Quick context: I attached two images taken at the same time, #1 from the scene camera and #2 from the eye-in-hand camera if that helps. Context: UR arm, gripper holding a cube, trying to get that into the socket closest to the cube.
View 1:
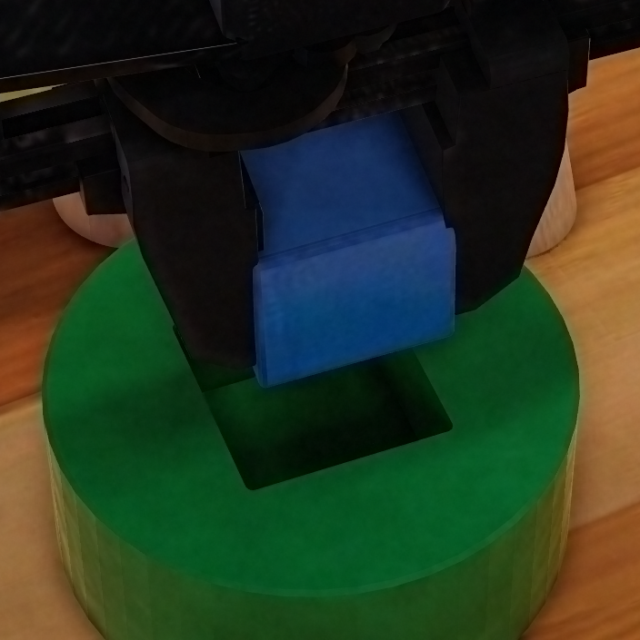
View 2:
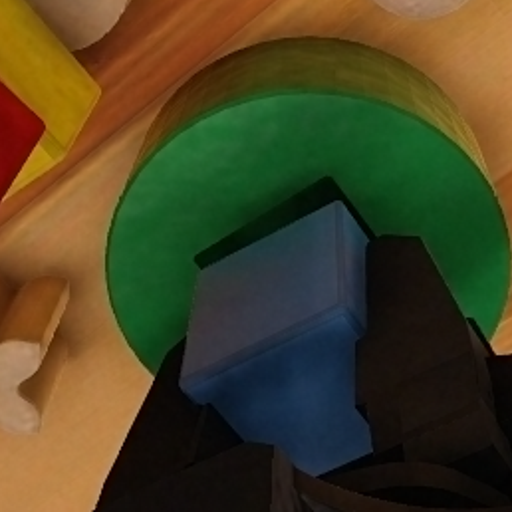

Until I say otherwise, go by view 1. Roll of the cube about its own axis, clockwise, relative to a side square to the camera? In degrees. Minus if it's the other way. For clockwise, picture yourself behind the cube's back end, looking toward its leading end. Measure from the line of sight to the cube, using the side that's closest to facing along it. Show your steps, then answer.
Across its leading end, its midline runs from (228, 308) to (419, 255)
Square to the camera, that would run from (224, 285) to (425, 278)
So it's rolled about 16° counterclockwise
=> -16
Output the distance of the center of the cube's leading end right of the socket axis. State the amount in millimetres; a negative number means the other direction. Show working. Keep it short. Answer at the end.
Leading end at (324, 281), socket at (310, 375)
Gap along the axis ≈ 14.2 mm
Pushed straight in, it lands at (325, 347)
Its miss has a component of 15.3 px right
Scale that way ≈ 6.89 px/mm
Offset = 15.3 / 6.89 = 2.2 mm
=> 2.2
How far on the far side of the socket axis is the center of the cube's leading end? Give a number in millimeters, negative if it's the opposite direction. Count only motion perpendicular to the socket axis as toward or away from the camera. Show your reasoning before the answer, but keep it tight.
View 1: leading end at (324, 281), socket at (310, 375)
View 2: leading end at (314, 294), socket at (310, 280)
Let g be the gap along the axis, d the offset away from view 1's camera, and s the offset to the right in view 1
s ≈ 2.2 mm
In view 1 it looks 13.4 mm out along the axis: 0.65 g + 0.76 d = 13.4
In view 2 it looks 2.5 mm out along the axis: 0.53 g - 0.82 d - 0.22 s = 2.5
Solving: g = 14.2 mm, d = 5.5 mm
=> 5.5
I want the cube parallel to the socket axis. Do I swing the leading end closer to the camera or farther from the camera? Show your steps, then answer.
If it were straight, the cube would be seen about 42° from end-on
It's seen about 37° from end-on
Its back end leans 42 - 37 = 5° closer to the camera, so its leading end points farther from the camera
=> closer
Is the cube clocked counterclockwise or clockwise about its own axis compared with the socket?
clockwise
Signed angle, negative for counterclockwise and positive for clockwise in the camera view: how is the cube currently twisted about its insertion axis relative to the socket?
3°
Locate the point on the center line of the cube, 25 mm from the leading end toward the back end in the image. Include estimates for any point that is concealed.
(320, 171)
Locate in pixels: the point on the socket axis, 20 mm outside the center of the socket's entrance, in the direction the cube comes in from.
(309, 283)
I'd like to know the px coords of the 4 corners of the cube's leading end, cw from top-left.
(197, 227), (385, 176), (456, 338), (261, 392)
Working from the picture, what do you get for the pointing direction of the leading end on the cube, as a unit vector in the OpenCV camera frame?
[0.03, 0.62, 0.78]
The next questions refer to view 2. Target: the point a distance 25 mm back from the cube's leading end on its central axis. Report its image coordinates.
(314, 397)
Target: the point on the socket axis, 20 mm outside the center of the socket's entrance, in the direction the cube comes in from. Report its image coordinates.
(308, 342)
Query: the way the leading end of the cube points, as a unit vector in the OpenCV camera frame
[-0.04, -0.50, 0.87]
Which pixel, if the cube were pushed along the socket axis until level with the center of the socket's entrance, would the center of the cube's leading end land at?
(314, 253)
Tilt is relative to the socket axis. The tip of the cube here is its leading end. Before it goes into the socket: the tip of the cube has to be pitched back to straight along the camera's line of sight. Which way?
Away from the lens
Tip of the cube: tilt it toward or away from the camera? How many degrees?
Away, 5°
